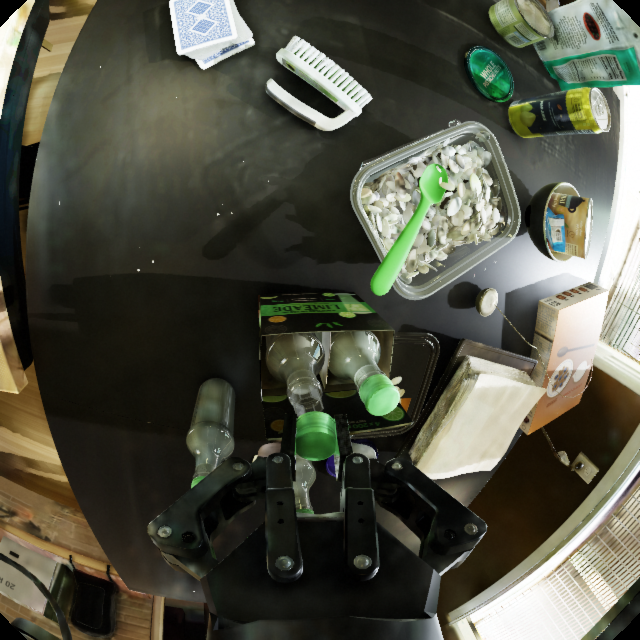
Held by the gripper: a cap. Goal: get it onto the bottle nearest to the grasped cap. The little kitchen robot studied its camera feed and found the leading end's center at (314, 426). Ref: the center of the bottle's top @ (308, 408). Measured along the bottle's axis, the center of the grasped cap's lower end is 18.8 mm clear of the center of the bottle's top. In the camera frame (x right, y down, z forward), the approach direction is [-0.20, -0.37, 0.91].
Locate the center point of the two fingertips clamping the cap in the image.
(314, 425)
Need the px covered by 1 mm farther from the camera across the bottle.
1.2
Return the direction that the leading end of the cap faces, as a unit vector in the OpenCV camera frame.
[-0.04, -0.39, 0.92]
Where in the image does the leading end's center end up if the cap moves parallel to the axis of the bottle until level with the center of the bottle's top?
(309, 407)
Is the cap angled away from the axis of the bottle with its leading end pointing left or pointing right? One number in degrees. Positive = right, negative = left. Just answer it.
+9
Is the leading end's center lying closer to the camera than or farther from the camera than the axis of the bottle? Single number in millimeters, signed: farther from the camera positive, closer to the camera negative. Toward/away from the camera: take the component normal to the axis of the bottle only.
-0.1
